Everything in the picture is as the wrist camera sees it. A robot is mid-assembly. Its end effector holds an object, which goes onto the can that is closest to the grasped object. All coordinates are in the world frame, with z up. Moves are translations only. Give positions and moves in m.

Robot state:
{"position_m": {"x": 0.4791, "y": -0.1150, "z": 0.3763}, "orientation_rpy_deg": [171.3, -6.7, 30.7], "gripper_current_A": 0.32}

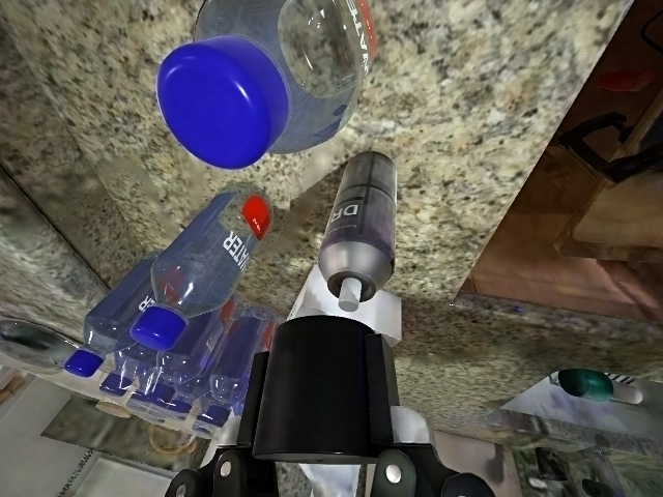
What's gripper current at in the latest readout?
0.32 A
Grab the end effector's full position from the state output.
{"x": 0.4791, "y": -0.1150, "z": 0.3763}
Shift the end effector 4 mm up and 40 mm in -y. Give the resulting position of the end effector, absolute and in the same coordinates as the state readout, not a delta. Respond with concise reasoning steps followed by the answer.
Now at {"x": 0.4791, "y": -0.1150, "z": 0.3763}
Move by {"x": 0.0000, "y": -0.0400, "z": 0.0040}
x: 0.4791 + 0.0000 = 0.4791
y: -0.1150 - 0.0400 = -0.1550
z: 0.3763 + 0.0040 = 0.3803
Final answer: {"x": 0.4791, "y": -0.1550, "z": 0.3803}
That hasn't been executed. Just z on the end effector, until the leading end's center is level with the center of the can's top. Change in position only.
{"x": 0.0000, "y": 0.0000, "z": -0.0241}
